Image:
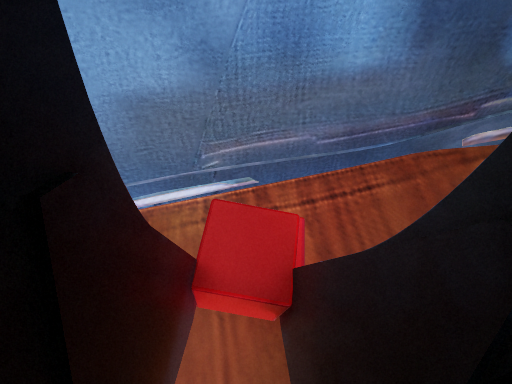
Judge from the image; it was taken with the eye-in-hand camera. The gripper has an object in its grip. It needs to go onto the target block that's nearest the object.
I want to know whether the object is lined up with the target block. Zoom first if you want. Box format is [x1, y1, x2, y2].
[40, 94, 330, 384]
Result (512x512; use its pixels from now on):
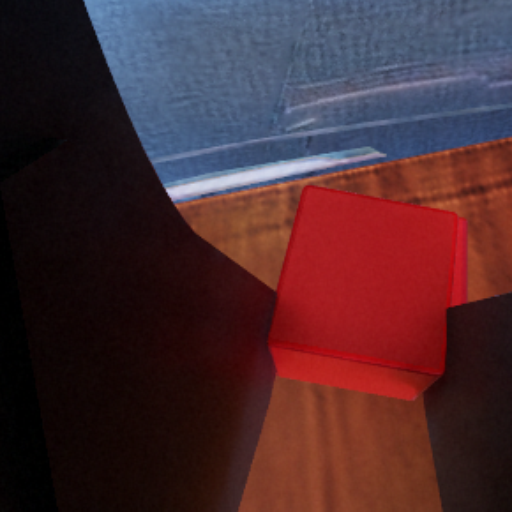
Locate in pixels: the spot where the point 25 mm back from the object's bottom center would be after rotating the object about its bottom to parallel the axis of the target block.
[343, 272]
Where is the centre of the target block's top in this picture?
[409, 264]
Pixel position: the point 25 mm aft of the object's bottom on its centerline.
[366, 279]
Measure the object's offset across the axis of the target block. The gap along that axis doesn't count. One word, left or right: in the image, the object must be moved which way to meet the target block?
right
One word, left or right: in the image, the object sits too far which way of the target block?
left
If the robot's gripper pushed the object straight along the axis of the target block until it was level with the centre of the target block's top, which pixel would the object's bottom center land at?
[362, 336]
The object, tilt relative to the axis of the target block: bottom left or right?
Left
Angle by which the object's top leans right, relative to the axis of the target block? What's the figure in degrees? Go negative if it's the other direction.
9.2
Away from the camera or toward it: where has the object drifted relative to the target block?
Toward it
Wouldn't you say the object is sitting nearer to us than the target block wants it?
Yes
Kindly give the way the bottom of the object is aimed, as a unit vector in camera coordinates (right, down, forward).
[-0.11, 0.49, 0.86]
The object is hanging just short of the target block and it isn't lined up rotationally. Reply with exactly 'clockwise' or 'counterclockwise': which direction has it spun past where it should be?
clockwise
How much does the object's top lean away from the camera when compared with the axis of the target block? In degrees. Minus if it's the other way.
-4.6
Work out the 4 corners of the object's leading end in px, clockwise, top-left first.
[305, 242], [431, 266], [415, 402], [272, 376]
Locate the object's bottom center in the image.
[356, 317]
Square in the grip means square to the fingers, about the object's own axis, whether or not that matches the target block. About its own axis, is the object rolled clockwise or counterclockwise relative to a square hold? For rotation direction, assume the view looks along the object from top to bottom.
Clockwise
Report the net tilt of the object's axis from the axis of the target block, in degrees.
10.2 degrees
